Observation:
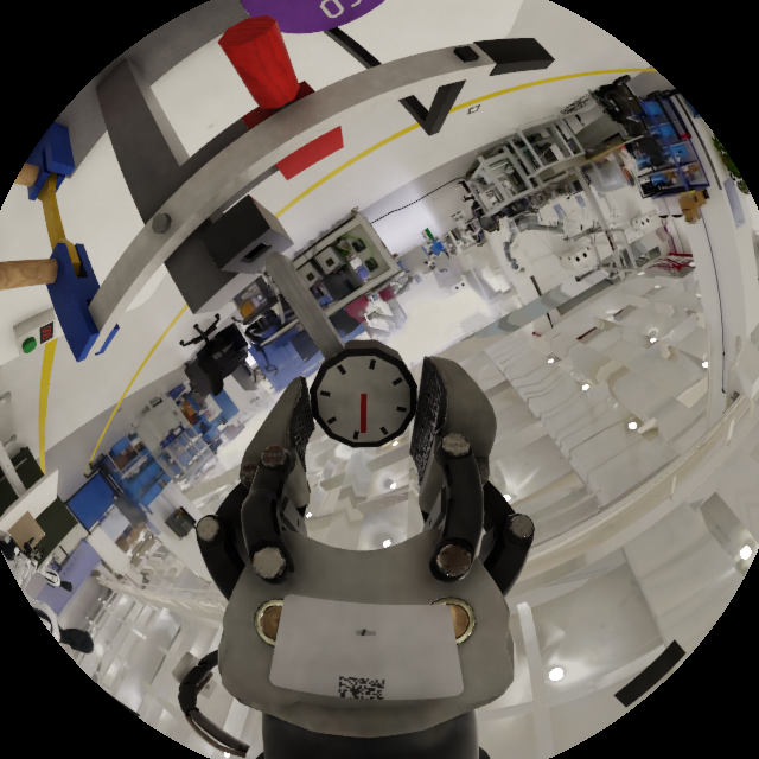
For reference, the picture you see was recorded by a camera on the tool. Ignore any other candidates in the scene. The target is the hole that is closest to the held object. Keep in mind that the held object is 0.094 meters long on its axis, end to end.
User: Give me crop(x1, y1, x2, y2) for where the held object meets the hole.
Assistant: crop(180, 180, 330, 330)
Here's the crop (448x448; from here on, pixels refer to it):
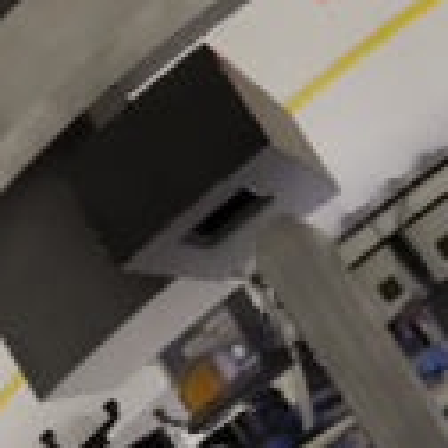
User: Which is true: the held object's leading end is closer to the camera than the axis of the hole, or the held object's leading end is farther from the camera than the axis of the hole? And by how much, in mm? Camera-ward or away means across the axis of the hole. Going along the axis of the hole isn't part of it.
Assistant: closer, 8.8 mm
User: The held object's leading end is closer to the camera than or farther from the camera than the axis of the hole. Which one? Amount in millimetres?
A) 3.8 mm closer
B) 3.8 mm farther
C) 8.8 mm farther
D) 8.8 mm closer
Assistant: D
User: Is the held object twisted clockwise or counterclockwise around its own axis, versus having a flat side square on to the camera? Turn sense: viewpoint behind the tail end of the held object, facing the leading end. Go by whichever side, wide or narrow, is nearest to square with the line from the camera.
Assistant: counterclockwise
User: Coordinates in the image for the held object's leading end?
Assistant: (275, 223)
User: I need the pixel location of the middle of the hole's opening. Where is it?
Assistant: (226, 219)
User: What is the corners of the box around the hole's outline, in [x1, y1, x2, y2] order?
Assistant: [179, 187, 271, 247]
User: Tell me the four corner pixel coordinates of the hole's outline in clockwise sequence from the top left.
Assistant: (179, 240), (244, 187), (271, 200), (210, 247)
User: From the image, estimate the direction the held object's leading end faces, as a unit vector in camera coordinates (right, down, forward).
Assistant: [-0.53, -0.80, -0.28]
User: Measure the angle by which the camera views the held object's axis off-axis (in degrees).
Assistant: 73.6°
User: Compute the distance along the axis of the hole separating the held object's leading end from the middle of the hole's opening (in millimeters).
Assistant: 7.9 mm
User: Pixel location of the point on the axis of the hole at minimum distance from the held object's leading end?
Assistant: (252, 259)
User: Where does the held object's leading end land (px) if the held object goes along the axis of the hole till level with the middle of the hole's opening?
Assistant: (247, 181)
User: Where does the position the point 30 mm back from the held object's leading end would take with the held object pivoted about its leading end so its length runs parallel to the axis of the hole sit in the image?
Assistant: (390, 395)
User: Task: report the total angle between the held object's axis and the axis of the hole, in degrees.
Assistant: 0.8°
